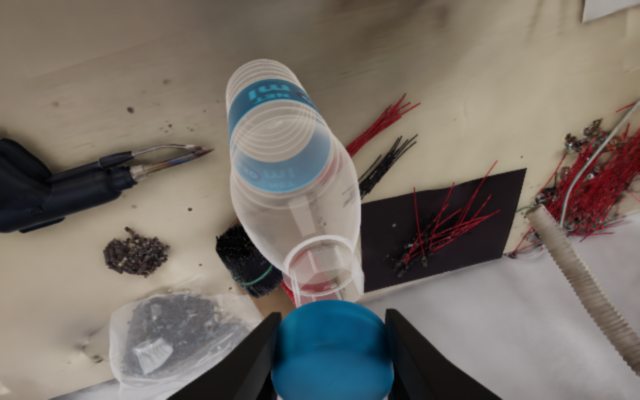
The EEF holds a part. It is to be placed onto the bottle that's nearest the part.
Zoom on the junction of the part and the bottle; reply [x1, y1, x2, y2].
[210, 180, 430, 400]
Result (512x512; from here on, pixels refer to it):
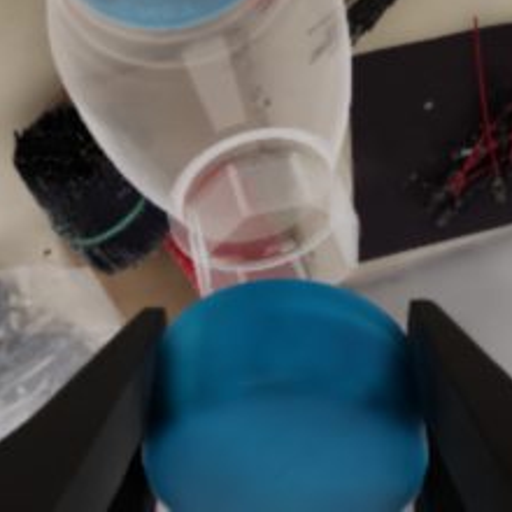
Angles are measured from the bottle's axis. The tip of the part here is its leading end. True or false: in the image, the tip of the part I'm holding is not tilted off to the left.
True
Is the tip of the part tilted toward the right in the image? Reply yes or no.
yes
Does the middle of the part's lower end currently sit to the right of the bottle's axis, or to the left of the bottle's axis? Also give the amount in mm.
left, 4 mm
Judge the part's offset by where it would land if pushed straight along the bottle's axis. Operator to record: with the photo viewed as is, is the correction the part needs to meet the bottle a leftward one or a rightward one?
Rightward
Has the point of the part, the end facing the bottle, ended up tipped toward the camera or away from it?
Away from it
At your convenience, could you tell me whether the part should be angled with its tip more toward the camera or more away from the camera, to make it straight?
Toward
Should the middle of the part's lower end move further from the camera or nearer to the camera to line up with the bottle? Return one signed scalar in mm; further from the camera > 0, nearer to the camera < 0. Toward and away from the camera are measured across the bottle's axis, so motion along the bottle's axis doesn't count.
9
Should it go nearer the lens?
No
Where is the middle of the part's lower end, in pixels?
(283, 370)
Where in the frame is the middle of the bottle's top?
(280, 262)
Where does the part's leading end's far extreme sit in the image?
(307, 451)
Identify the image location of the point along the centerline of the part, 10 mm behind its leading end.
(284, 442)
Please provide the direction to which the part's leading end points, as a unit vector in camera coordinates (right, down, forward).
[0.02, -0.50, 0.87]
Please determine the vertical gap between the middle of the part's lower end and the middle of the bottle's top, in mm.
23 mm
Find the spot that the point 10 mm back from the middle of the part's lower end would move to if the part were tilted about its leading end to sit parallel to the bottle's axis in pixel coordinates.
(306, 444)
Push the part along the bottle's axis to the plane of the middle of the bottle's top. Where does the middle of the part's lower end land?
(242, 235)
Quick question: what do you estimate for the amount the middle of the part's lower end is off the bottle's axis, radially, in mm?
9 mm
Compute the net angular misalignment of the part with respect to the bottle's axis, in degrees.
15°
